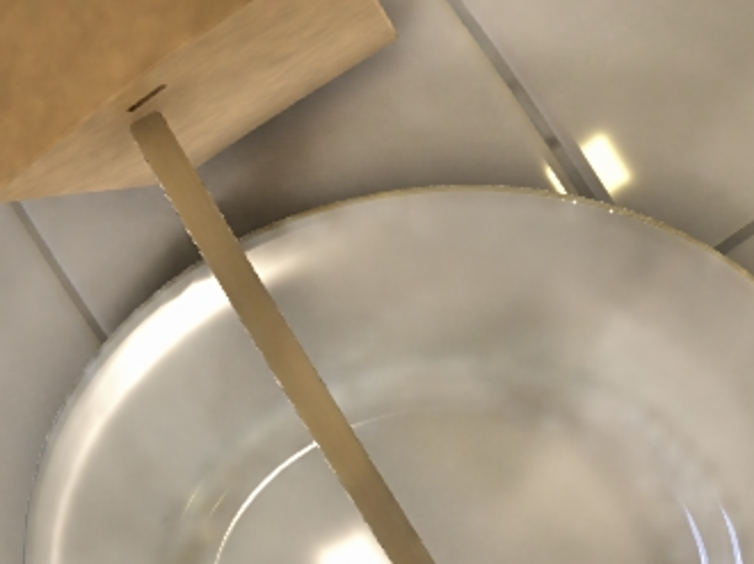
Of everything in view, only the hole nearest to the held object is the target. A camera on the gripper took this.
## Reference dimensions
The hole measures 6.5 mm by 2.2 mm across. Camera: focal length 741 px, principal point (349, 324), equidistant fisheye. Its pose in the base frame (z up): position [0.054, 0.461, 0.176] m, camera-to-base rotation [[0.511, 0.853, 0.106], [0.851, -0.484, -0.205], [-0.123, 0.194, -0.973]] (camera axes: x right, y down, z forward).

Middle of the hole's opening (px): (146, 98)
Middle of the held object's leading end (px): (143, 118)
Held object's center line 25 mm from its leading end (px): (227, 264)
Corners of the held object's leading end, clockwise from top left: (126, 126), (158, 108), (159, 111), (128, 129)
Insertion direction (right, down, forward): [-0.51, -0.85, -0.11]
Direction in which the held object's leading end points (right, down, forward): [-0.52, -0.86, 0.01]
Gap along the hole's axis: 0.001 m
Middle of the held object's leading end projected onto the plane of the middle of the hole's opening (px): (140, 113)

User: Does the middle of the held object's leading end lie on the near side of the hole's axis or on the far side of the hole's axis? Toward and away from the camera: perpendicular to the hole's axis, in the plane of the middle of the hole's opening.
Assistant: Far side

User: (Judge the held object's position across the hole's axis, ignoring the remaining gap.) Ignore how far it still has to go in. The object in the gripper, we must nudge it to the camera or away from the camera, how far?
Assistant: To the camera, 5 mm.

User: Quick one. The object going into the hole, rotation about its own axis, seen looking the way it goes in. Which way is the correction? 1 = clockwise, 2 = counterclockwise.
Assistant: 2

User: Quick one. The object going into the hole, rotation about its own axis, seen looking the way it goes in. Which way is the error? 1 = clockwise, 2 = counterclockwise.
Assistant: 1

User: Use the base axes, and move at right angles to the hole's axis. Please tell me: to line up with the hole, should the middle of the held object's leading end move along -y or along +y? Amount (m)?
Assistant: 0.003 m +y

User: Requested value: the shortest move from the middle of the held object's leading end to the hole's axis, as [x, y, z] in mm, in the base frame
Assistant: [0.0, 3.3, 4.4]

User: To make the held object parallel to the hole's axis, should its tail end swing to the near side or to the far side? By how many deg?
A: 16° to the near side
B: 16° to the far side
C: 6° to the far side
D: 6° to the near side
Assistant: C

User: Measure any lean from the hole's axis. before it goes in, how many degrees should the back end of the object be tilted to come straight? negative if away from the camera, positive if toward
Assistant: -6°

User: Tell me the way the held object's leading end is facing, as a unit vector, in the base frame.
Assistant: [-0.99, -0.03, -0.11]
